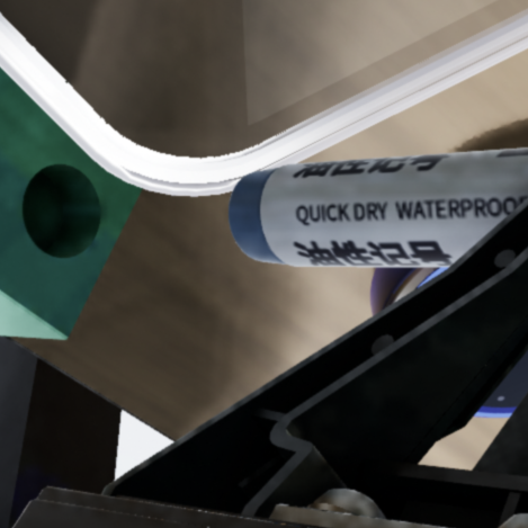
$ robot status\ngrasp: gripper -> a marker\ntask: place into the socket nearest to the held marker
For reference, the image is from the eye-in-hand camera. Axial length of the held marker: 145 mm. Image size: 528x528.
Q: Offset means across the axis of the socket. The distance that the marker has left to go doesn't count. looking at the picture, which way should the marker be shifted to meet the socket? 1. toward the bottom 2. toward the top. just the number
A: 2
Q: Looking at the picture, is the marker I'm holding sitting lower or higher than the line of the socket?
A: lower
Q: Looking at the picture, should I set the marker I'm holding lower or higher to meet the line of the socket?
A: higher
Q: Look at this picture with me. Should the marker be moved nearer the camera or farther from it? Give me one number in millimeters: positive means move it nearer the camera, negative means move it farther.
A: +3.7 mm
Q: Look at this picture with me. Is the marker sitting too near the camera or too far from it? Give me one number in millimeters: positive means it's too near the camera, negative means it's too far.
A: -3.7 mm
